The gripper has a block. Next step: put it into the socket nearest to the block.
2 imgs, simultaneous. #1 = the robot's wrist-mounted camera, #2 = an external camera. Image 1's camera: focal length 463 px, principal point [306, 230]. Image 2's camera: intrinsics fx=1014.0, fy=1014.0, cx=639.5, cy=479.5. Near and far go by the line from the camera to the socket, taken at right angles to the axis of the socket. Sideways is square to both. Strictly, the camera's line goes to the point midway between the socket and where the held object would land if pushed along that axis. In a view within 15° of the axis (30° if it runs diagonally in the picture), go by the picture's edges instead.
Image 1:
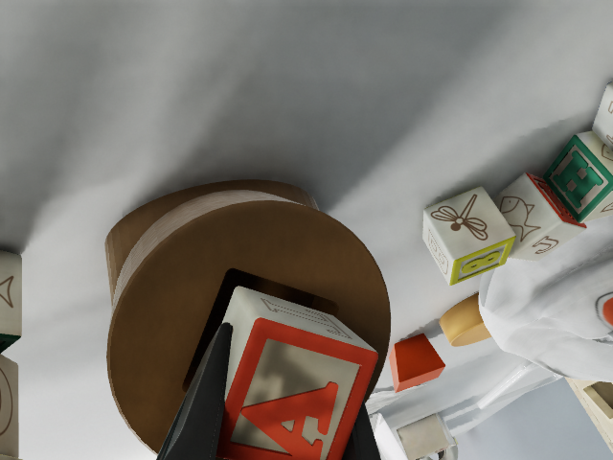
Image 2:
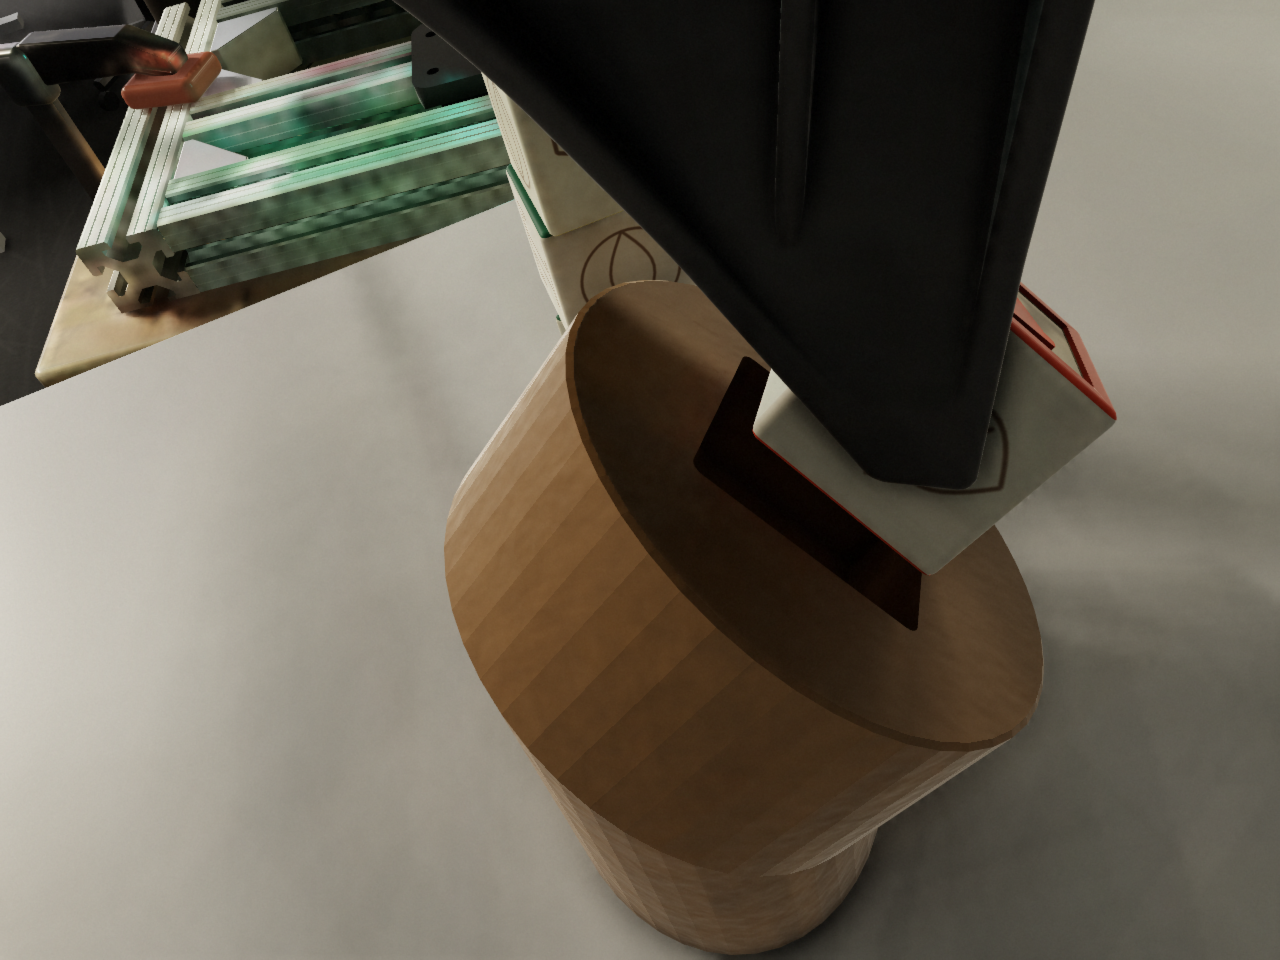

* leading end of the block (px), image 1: [268, 352]
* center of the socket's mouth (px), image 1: [264, 345]
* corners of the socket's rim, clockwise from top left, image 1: [228, 266], [341, 302], [296, 415], [179, 392]
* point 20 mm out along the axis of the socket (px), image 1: [285, 377]
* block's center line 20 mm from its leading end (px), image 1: [286, 382]
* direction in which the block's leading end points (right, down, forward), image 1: [-0.29, -0.10, 0.95]
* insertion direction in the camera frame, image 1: [-0.34, -0.16, 0.93]
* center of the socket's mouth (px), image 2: [823, 481]
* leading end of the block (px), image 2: [845, 458]
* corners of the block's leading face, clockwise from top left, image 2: [772, 350], [924, 476], [930, 584], [746, 434]
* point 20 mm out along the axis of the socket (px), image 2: [922, 382]
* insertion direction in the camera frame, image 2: [-0.54, 0.64, 0.55]
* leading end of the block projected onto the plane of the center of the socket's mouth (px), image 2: [822, 480]
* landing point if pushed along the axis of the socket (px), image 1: [263, 345]
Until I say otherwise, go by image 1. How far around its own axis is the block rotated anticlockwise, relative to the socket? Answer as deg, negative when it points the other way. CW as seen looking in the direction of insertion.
1
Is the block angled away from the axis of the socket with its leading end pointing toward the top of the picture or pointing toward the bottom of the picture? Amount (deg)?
4° down
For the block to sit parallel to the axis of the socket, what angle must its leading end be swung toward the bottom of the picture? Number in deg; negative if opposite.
-4
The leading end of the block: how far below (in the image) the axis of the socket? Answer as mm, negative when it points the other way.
0.0
